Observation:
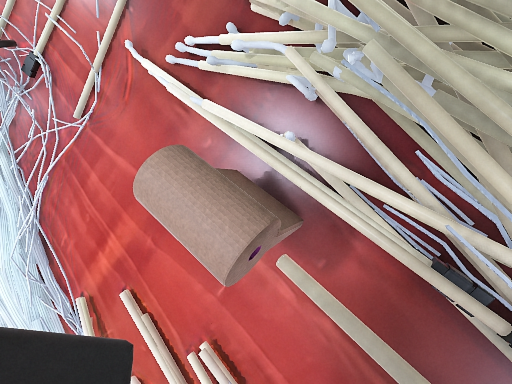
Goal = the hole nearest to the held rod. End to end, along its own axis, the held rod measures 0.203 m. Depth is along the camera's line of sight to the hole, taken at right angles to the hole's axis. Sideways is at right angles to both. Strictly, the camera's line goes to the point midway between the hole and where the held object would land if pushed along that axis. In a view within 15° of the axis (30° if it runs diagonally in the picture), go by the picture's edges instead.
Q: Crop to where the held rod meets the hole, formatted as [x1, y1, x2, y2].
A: [230, 220, 350, 340]
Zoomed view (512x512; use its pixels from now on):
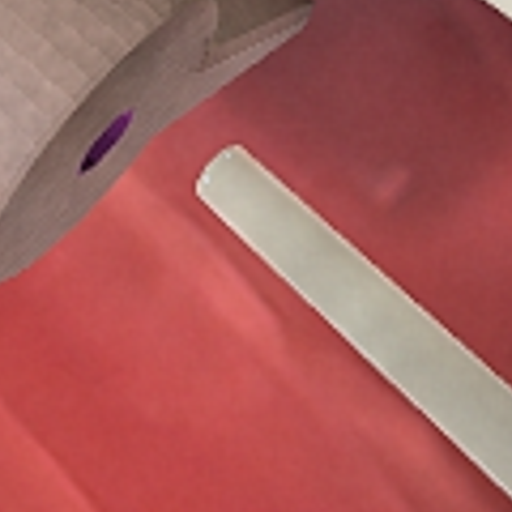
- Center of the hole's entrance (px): [106, 142]
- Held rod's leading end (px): [219, 170]
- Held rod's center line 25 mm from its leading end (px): [489, 422]
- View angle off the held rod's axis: 68.1°
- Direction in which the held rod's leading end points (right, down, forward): [-0.64, -0.50, 0.58]
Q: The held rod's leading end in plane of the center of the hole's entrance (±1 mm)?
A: No
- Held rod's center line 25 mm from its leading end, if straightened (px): [497, 406]
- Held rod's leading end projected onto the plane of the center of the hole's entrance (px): [135, 100]
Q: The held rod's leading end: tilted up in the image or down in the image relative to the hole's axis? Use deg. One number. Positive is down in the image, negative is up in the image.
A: -2.8
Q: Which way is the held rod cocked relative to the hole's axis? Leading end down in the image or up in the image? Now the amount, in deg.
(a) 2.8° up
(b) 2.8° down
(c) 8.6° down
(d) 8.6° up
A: a
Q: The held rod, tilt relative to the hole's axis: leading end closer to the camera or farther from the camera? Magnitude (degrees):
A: Farther, 14.7°
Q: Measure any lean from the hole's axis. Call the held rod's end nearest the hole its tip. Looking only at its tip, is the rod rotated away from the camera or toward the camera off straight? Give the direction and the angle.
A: Away from the camera, 14.7°
